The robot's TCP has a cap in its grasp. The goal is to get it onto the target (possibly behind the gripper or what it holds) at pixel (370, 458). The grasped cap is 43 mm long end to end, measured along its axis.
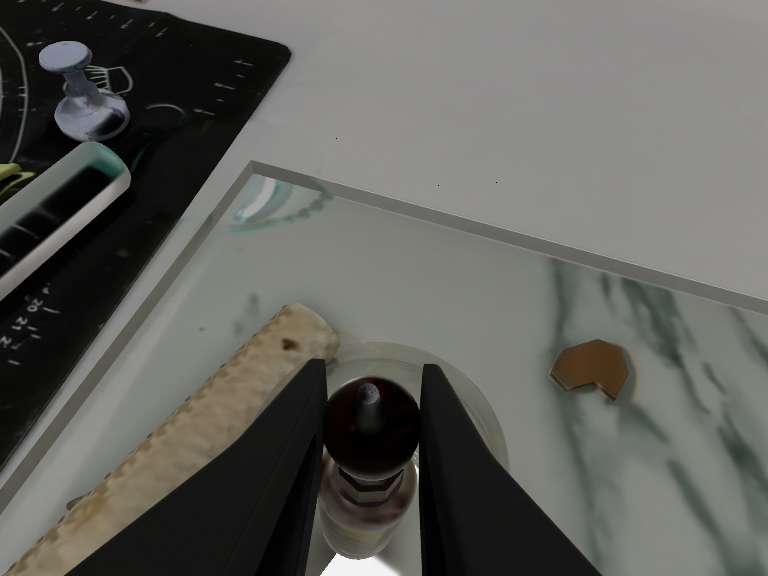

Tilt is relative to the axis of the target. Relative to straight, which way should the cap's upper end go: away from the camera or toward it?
Its upper end should go away from the camera.
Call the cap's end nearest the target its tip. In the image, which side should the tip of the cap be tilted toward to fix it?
Left
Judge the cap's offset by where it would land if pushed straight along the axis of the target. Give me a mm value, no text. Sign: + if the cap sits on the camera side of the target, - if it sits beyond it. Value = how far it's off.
-4.0
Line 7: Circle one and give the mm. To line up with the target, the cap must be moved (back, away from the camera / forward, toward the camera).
Forward, toward the camera, 4.0 mm
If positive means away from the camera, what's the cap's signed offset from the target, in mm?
+4.0 mm
